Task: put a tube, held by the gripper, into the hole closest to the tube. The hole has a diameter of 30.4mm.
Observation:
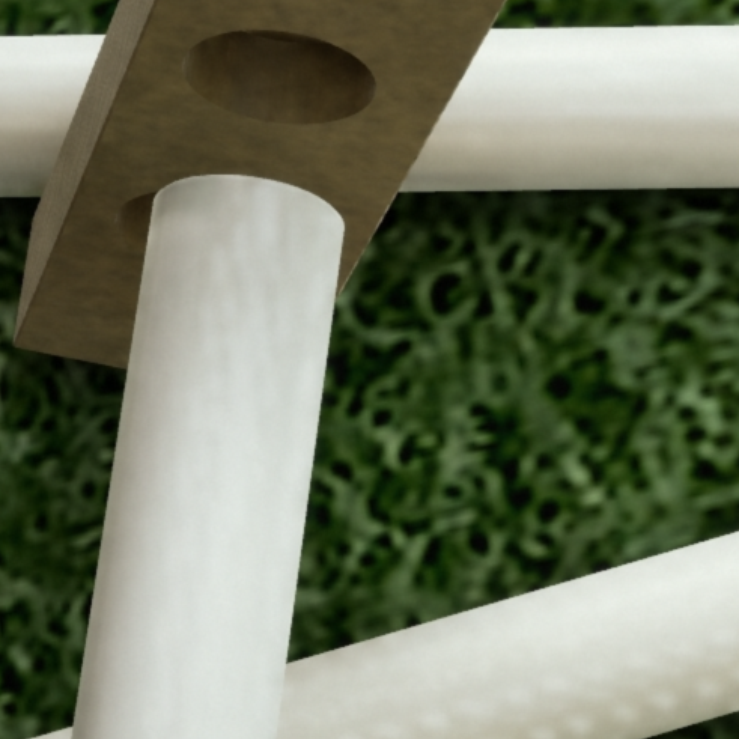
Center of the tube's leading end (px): (249, 213)
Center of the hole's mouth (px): (279, 78)
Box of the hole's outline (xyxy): [182, 29, 376, 124]
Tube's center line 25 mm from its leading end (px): (227, 364)
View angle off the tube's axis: 66.9°
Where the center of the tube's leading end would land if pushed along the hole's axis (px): (267, 78)
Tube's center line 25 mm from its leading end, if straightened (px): (229, 361)
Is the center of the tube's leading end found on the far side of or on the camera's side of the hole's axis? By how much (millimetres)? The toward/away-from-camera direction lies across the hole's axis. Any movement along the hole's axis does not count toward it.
0.6 mm to the far side
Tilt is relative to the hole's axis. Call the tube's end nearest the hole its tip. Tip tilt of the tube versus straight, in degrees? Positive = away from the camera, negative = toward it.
-3.1°
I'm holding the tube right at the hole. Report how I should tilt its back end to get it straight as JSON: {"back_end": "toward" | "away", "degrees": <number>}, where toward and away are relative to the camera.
{"back_end": "toward", "degrees": 3.1}
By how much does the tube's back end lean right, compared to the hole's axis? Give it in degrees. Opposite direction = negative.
-0.4
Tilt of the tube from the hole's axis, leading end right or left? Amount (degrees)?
0.4° right
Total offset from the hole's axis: 1.9 mm
